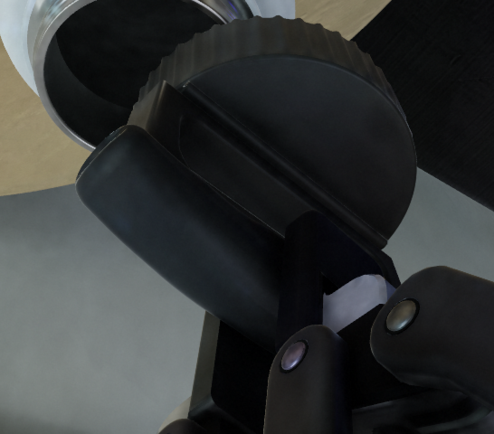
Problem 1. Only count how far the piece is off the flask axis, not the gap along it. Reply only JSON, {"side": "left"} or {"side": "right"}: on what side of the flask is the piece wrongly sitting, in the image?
{"side": "right"}
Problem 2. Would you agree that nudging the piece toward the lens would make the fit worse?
No
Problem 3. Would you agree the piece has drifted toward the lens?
No
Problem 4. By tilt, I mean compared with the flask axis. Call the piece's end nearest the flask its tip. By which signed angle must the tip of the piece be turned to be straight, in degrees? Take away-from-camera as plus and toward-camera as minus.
-6°
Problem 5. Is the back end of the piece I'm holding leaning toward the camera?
Yes.
